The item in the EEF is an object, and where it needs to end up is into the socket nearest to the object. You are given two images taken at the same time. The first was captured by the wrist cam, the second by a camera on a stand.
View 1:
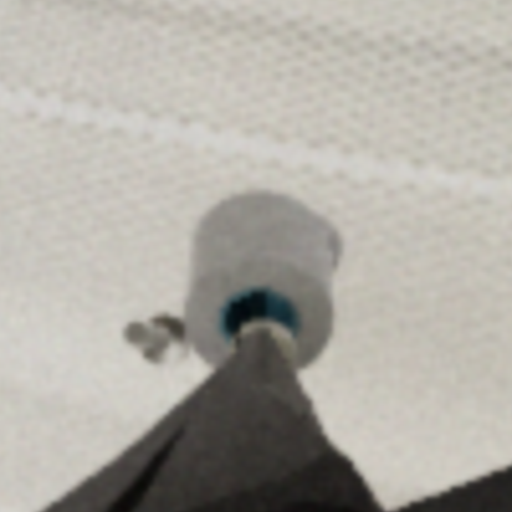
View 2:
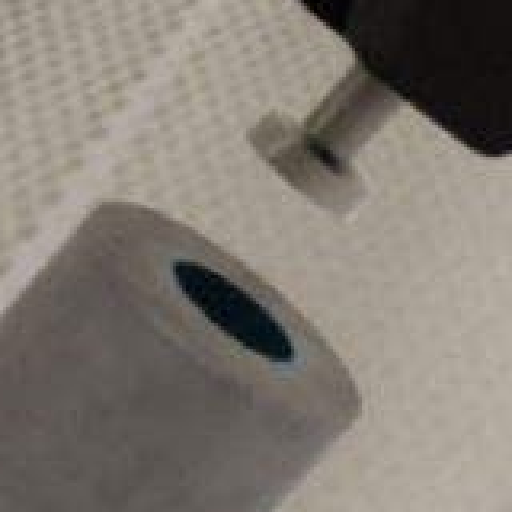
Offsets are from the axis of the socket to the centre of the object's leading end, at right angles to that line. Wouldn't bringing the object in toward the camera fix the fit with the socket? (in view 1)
No
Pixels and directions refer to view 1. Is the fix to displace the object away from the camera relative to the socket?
Yes
